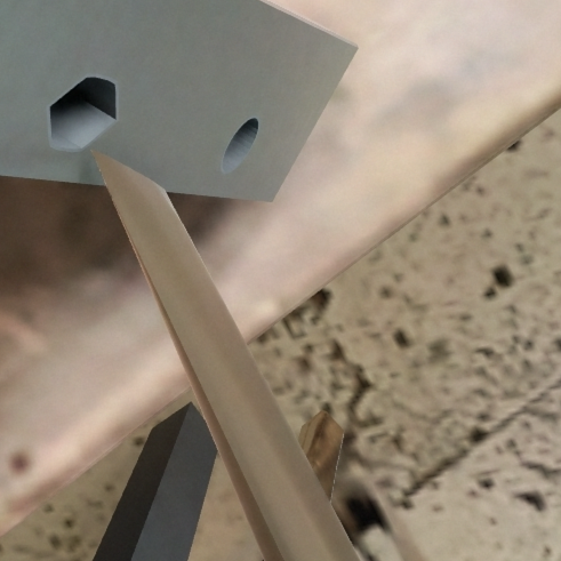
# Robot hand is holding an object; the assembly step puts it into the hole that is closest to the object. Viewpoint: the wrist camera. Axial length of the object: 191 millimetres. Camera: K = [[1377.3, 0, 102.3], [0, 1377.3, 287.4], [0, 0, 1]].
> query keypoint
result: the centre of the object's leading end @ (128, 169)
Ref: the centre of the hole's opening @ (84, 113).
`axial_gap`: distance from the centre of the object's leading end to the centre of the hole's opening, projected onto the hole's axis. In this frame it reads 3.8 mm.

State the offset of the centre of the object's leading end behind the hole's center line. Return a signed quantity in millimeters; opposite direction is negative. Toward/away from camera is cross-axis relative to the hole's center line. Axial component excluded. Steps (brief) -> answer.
Leading end at (128, 169), hole at (84, 113)
Gap along the axis ≈ 3.8 mm
Pushed straight in, it lands at (103, 153)
Its miss has a component of 36.9 px away from the viewer
Scale that way ≈ 3.84 px/mm
Offset = 36.9 / 3.84 = 9.6 mm
=> 9.6
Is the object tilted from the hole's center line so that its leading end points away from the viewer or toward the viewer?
away
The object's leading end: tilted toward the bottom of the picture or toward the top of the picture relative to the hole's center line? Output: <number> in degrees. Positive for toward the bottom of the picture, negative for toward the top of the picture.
-24
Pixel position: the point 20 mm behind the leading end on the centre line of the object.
(189, 300)
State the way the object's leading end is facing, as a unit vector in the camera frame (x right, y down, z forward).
[-0.31, -0.74, 0.60]
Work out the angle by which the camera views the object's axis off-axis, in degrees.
49
